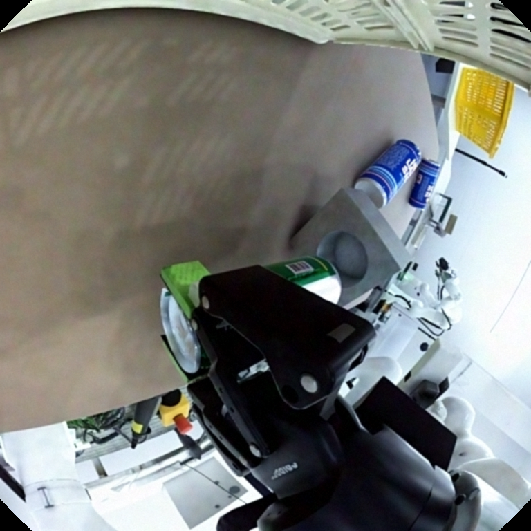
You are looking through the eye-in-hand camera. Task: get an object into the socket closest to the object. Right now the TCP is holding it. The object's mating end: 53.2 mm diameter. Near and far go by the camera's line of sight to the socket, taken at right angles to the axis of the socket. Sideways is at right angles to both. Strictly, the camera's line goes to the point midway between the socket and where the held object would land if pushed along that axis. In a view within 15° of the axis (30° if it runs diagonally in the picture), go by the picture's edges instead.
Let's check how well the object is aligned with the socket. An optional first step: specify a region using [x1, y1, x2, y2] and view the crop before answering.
[80, 80, 370, 370]
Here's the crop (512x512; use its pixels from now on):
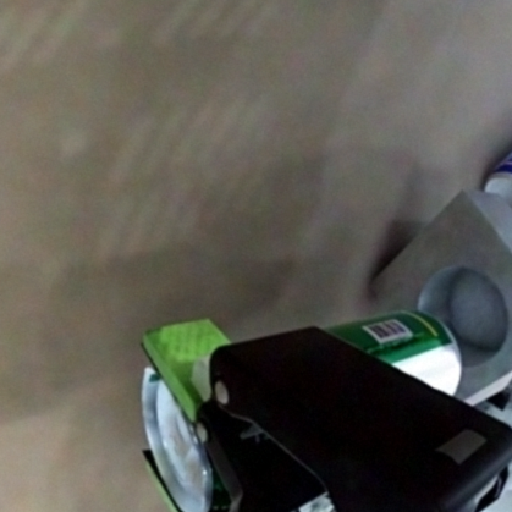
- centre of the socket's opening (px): [460, 317]
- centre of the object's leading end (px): [422, 359]
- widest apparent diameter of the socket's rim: 103 px
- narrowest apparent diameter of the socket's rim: 88 px
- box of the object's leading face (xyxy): [387, 312, 461, 404]
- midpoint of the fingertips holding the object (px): [168, 394]
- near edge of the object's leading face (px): [458, 344]
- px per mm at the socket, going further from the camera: 1.5
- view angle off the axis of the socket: 30 degrees
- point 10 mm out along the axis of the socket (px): [452, 320]
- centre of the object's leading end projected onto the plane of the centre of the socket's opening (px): [452, 344]
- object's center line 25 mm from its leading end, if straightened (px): [392, 373]
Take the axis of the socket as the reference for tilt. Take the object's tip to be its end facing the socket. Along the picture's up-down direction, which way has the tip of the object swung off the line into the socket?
Downward
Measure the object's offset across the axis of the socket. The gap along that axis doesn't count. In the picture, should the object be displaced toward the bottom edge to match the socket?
No
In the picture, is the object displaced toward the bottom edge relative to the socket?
Yes
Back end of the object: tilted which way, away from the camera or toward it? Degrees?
Away from the camera, 2°
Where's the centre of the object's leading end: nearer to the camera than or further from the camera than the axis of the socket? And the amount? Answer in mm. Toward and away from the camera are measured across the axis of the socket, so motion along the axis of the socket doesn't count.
12.3 mm further
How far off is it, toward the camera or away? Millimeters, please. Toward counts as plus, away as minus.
-12.3 mm
